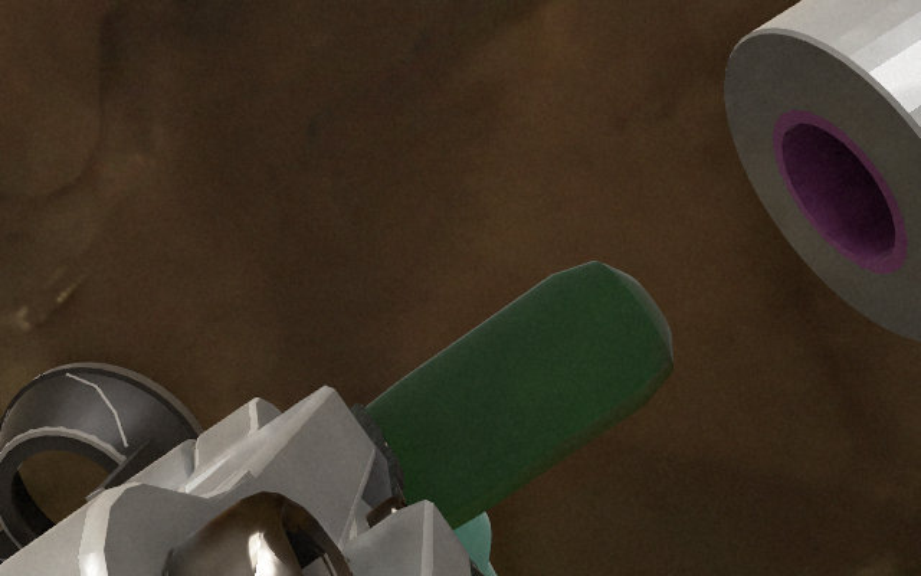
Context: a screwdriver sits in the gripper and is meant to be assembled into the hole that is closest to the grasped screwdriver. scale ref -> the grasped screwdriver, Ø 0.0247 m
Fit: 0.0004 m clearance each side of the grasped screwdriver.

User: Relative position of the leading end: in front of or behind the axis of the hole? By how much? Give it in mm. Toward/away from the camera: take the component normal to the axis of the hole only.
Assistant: 1.6 mm in front
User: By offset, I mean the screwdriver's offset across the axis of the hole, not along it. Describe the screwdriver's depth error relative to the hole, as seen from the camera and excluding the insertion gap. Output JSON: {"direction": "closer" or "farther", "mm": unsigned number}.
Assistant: {"direction": "closer", "mm": 1.6}
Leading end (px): [649, 306]
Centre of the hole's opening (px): [835, 193]
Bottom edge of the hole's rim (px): [883, 260]
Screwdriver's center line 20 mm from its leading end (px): [542, 376]
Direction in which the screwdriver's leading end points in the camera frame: [0.84, -0.54, 0.03]
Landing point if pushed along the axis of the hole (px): [837, 187]
